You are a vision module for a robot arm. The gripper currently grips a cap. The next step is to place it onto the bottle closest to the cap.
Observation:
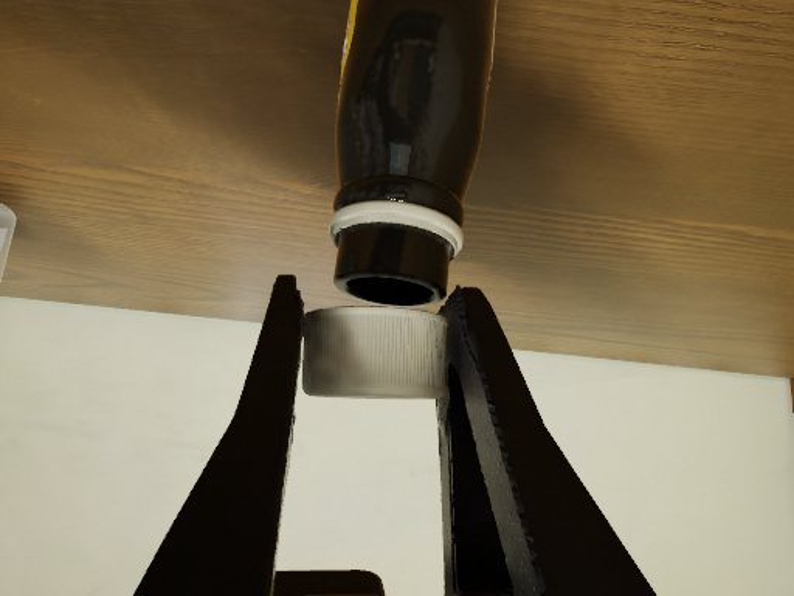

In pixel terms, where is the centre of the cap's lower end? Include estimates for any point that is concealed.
(375, 318)

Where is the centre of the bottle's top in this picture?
(389, 292)

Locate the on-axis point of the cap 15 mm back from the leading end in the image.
(373, 391)

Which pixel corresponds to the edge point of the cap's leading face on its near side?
(377, 305)

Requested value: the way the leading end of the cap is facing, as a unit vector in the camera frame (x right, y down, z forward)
[0.02, -0.98, 0.19]

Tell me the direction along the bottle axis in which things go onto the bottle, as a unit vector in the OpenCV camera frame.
[0.11, -0.95, 0.29]

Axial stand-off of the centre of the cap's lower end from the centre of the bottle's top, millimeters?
6.4 mm

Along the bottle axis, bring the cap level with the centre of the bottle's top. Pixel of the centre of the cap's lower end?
(379, 288)

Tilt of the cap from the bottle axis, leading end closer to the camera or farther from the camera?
closer

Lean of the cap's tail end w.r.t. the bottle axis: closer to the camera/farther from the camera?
farther

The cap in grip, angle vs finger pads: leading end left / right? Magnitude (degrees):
0°

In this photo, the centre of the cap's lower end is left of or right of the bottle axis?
left

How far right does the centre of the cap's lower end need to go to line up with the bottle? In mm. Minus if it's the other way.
2.2

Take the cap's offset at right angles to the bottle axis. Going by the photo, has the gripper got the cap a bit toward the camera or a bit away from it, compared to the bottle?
A bit toward the camera, 1.7 mm.

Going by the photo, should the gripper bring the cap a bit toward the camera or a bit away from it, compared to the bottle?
A bit away from the camera, 1.7 mm.
